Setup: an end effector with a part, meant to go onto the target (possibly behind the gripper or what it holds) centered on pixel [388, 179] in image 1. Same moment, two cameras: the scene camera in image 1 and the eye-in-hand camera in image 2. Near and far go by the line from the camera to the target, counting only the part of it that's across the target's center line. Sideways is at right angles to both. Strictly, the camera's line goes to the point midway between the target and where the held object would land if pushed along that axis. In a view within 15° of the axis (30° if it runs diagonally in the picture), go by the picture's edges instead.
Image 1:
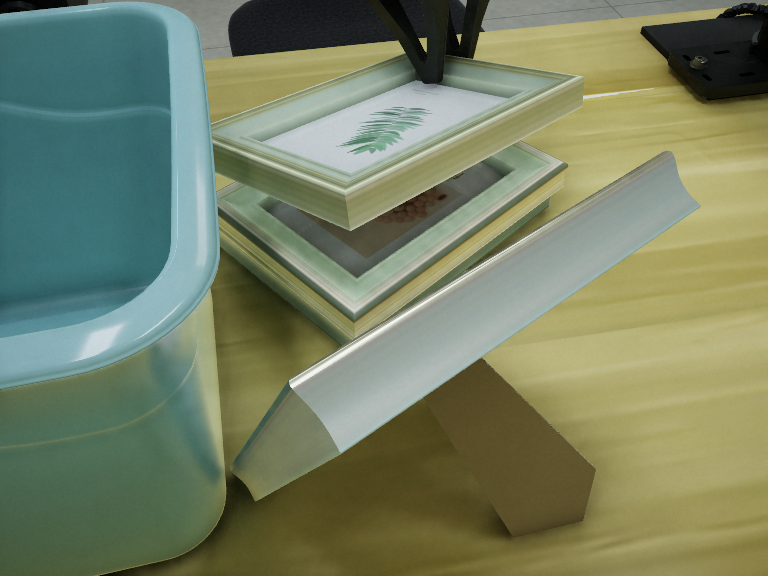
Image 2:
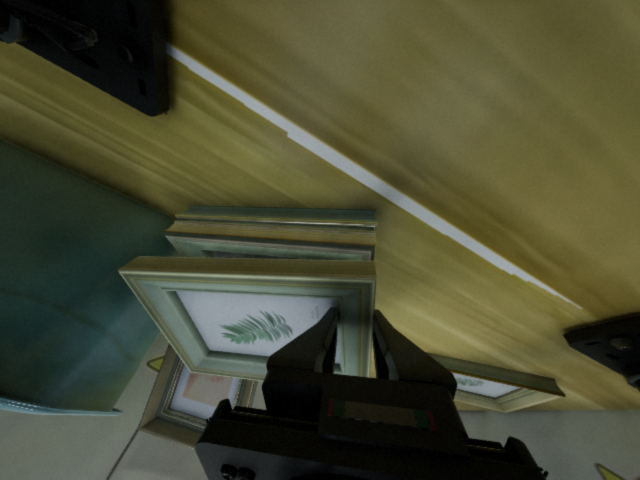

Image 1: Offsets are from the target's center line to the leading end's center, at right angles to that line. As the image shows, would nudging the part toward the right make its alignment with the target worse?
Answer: Yes

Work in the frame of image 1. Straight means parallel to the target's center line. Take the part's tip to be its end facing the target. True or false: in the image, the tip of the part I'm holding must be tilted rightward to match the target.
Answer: False

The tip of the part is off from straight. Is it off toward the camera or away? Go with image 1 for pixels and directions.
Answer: toward

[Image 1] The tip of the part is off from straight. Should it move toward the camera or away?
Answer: away
